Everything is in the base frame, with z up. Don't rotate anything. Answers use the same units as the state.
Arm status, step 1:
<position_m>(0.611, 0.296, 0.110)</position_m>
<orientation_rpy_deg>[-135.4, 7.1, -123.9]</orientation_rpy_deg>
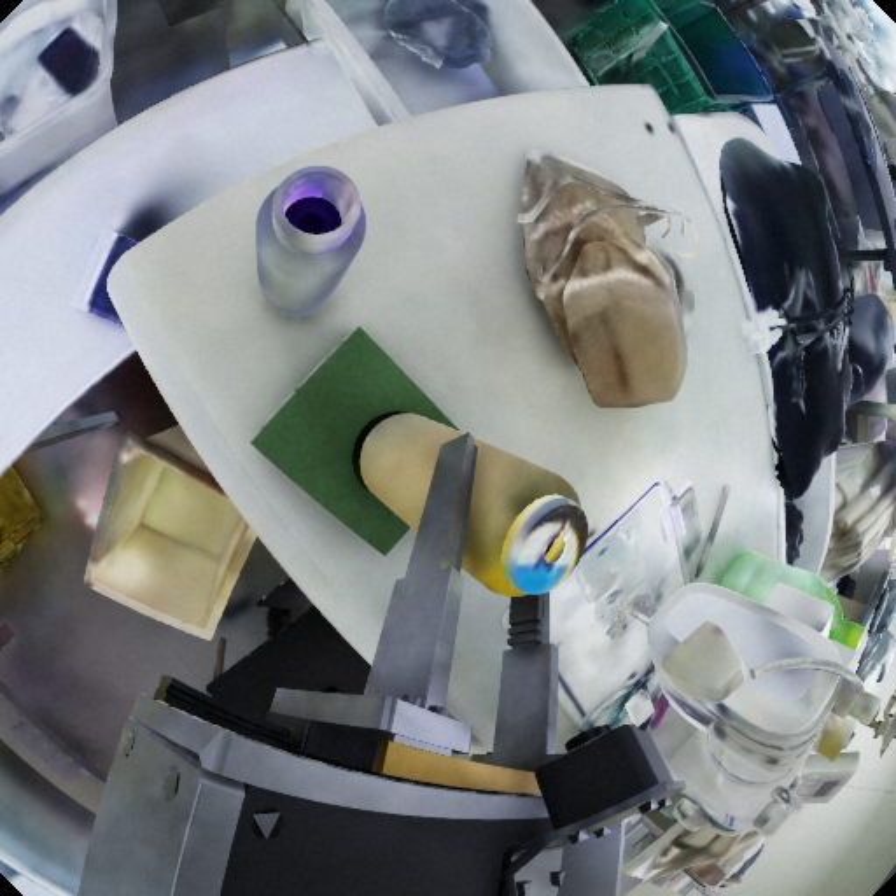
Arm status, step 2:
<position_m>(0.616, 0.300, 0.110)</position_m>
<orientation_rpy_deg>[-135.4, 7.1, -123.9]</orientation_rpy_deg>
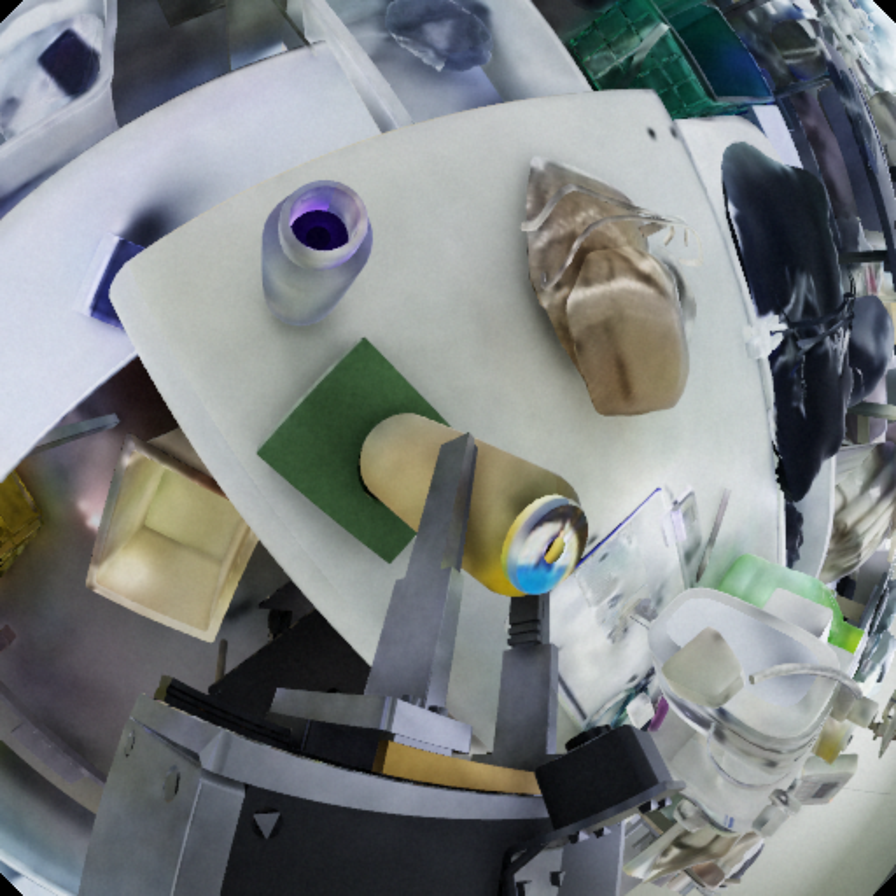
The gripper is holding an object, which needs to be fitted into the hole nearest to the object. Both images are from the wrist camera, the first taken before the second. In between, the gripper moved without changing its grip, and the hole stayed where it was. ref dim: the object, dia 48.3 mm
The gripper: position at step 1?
(0.611, 0.296, 0.110)
